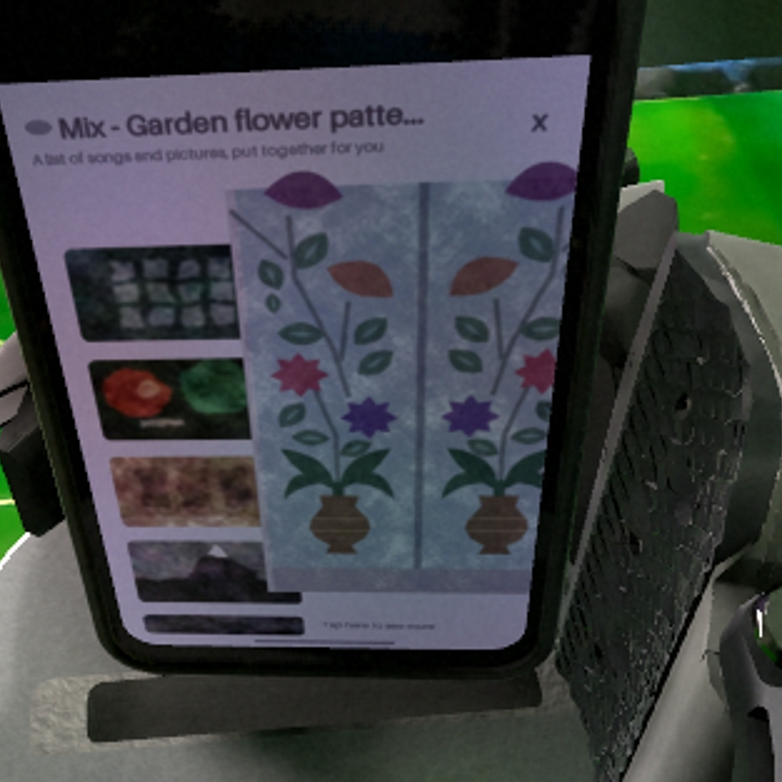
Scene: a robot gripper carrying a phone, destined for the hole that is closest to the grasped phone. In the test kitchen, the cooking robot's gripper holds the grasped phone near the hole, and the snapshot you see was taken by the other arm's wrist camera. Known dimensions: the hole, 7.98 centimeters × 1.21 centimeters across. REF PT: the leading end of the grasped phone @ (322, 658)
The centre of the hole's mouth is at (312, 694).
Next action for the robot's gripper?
Tilt the phone's top 3 degrees right and 5 degrees toward the camera, pivoting on its lower end. Twist it 9 degrees counterclockwise, as seen from its top. Move the phone 0.0016 m left and 0.0062 m toward the camera. Then push it straight in.

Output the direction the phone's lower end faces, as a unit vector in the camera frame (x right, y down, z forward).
[0.10, 0.72, 0.68]

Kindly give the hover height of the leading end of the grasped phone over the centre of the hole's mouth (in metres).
0.0019

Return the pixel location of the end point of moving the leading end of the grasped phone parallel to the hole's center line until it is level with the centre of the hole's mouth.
(322, 664)

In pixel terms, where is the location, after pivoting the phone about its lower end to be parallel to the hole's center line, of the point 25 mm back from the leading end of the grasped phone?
(325, 576)

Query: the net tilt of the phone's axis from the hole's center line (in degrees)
6
